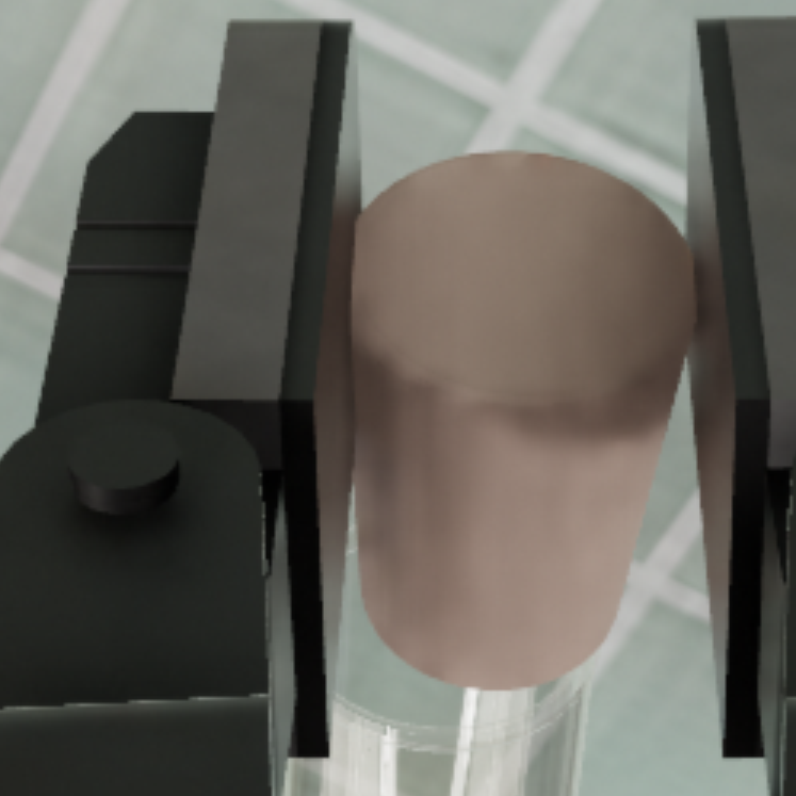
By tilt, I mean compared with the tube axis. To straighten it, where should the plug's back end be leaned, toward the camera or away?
It should be leaned away from the camera.
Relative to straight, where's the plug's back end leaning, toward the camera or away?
It's leaning toward the camera.
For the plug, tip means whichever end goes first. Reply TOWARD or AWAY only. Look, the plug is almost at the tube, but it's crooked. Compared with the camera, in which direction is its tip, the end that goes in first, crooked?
AWAY
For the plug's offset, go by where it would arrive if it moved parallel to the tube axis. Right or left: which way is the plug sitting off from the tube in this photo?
right
